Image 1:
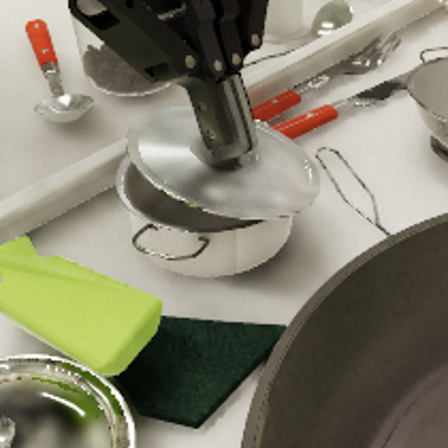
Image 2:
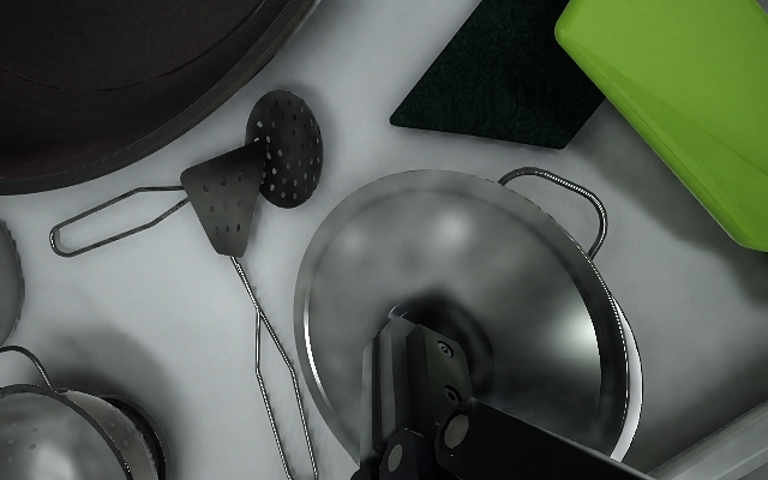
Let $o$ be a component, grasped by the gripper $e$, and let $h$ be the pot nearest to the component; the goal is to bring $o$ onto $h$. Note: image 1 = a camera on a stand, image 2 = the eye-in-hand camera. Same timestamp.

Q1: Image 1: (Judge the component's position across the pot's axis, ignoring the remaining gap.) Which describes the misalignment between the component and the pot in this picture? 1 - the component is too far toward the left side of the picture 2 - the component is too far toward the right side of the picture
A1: 2
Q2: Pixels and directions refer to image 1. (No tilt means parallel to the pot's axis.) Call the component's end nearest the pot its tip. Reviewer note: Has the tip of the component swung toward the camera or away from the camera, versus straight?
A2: The tip has swung 3° toward the camera.
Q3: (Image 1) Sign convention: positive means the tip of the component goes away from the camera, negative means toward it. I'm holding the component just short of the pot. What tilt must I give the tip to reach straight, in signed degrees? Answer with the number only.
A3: 3
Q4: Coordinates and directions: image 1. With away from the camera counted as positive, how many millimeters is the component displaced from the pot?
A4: -15.5 mm
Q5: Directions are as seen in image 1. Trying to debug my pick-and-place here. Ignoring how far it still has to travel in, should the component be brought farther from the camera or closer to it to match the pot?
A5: Farther
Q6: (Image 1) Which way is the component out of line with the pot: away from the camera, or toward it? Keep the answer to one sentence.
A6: It is out of line toward the camera.
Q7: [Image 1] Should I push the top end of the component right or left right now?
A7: Left
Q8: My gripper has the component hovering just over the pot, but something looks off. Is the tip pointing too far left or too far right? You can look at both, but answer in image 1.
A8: Too far left.
